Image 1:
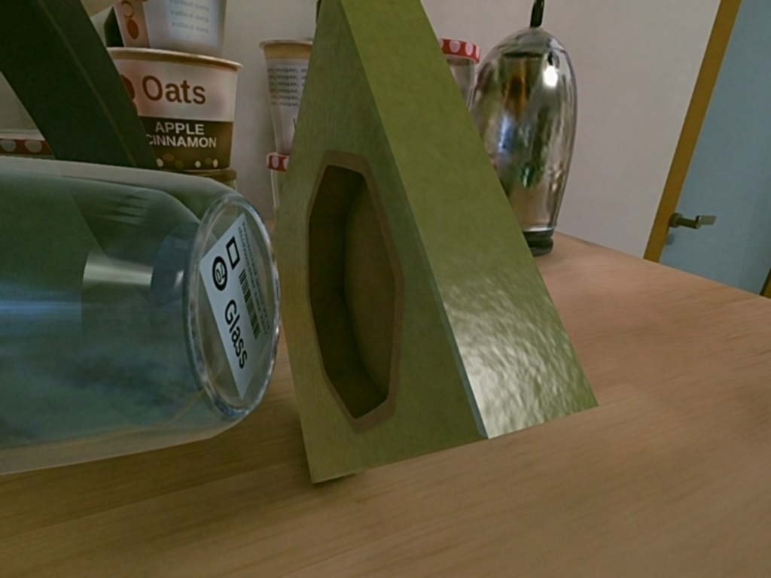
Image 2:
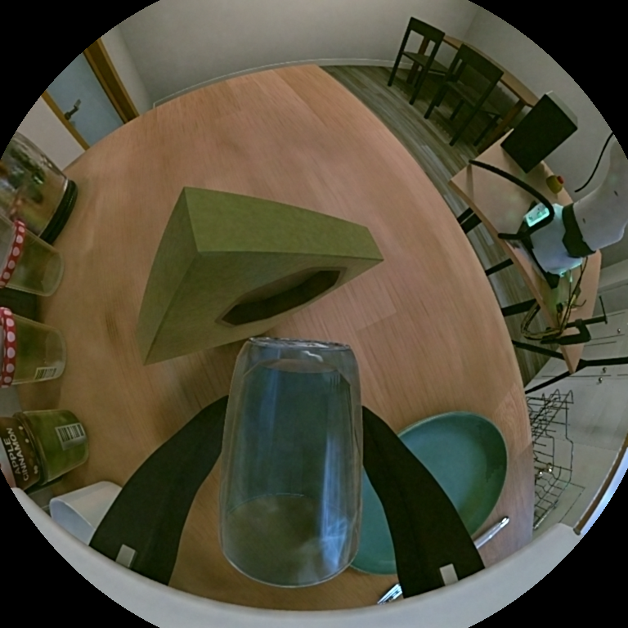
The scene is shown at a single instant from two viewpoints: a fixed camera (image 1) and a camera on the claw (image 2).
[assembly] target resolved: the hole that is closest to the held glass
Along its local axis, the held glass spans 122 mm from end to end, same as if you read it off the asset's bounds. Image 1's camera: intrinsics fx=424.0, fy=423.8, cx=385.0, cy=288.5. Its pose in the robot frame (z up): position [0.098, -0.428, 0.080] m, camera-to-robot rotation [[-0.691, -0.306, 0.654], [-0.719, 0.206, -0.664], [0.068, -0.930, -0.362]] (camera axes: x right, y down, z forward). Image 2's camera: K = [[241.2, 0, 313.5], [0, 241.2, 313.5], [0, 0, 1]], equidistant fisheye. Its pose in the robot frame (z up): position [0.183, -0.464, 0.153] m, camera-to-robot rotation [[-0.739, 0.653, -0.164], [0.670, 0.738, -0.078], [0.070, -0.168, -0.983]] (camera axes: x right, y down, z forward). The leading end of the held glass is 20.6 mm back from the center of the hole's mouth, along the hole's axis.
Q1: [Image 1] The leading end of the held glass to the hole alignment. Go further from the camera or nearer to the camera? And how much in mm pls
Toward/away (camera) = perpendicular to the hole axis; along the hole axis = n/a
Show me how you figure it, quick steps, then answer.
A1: Image 1: leading end at (249, 302), hole at (340, 291)
Image 2: leading end at (298, 341), hole at (282, 300)
Let g be the gap along the axis, d the offset away from image 1's camera, and s the offset downward in image 1
s ≈ 0.4 mm
In image 1 it looks 19.8 mm out along the axis: 0.95 g + 0.31 d = 19.8
In image 2 it looks -0.4 mm across the axis (right is positive): -0.93 d + 0.37 s = -0.4
Solving: g = 20.6 mm, d = 0.6 mm
So: 0.6 mm nearer
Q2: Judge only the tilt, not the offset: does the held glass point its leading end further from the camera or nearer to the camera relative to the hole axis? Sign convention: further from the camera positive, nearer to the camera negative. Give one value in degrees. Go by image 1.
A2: -27
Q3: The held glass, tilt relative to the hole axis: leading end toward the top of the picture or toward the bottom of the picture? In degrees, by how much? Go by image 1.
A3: 3° down
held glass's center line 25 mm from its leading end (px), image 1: (137, 307)
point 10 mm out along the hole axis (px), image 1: (298, 295)
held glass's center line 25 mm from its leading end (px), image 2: (295, 393)
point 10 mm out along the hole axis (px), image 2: (290, 319)
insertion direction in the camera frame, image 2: [-0.39, -0.91, 0.13]
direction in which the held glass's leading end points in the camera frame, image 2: [0.07, -1.00, 0.05]
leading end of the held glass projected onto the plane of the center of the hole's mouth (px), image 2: (282, 300)
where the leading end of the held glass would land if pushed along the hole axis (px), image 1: (339, 293)
